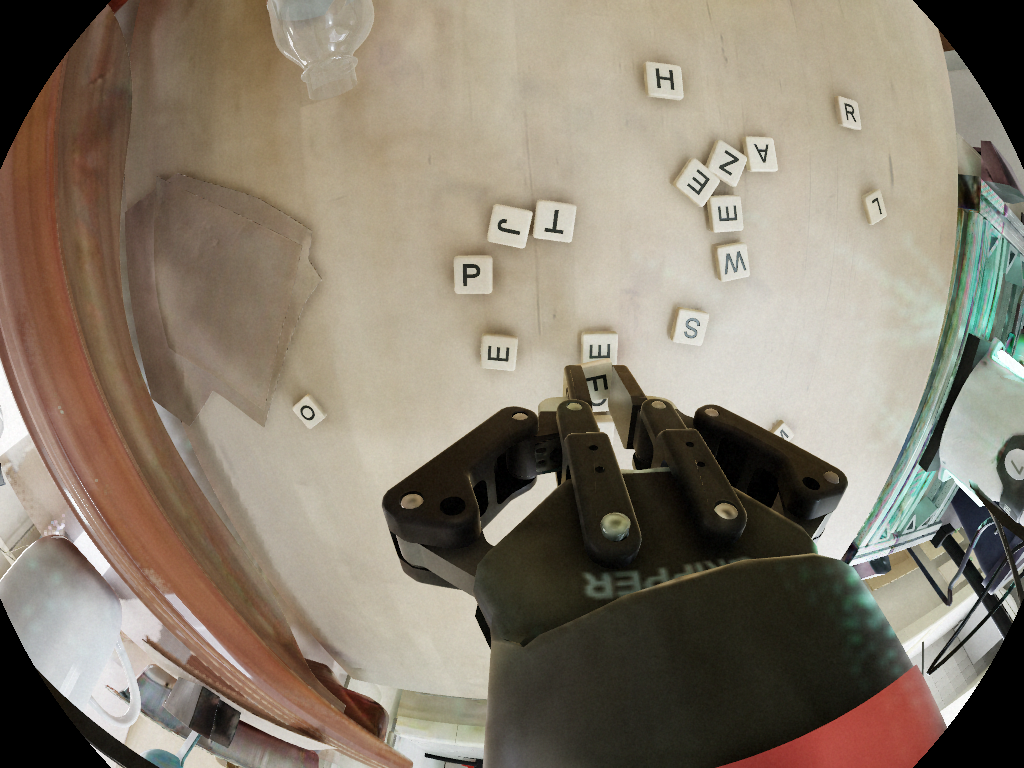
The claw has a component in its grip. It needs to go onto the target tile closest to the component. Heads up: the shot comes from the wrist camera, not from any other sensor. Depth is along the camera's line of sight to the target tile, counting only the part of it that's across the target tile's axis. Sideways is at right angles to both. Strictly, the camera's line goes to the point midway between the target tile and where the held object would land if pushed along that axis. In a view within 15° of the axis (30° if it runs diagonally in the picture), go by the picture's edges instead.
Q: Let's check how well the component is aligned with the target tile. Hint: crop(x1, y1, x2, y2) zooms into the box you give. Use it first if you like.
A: crop(530, 280, 660, 410)
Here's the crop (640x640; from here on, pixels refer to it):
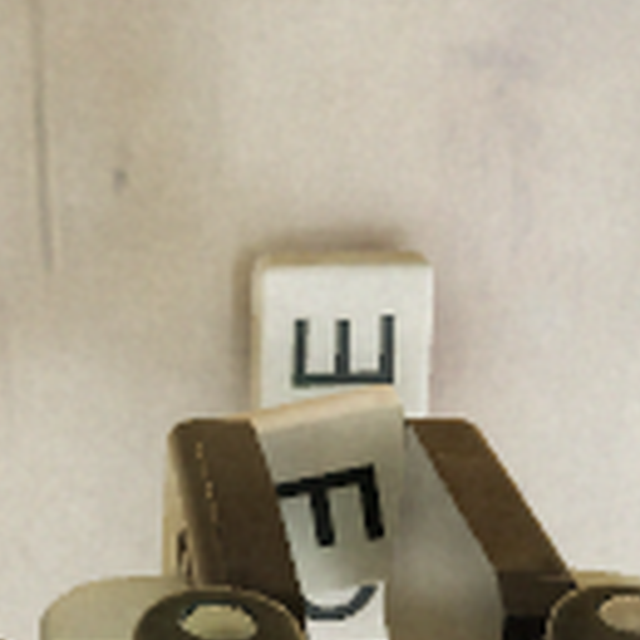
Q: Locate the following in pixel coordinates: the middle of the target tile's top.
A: [345, 349]
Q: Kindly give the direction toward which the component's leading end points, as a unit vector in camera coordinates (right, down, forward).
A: [0.03, -0.51, 0.86]
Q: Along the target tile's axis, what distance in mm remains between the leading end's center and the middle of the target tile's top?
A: 29.3 mm
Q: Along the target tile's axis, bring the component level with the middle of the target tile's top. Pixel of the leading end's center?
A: [270, 372]
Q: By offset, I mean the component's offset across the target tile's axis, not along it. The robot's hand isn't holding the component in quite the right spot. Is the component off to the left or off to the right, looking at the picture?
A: It's off to the left.
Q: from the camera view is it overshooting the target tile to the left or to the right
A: to the left
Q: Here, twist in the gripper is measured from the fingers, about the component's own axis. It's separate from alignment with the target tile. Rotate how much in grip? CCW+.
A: -14°
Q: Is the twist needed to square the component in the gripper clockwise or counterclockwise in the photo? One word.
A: clockwise
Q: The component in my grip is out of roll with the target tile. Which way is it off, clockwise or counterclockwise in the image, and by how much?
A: Counterclockwise, by 11°.
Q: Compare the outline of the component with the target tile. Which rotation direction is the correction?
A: Clockwise
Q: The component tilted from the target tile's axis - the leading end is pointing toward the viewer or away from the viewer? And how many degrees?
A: Toward, 5°
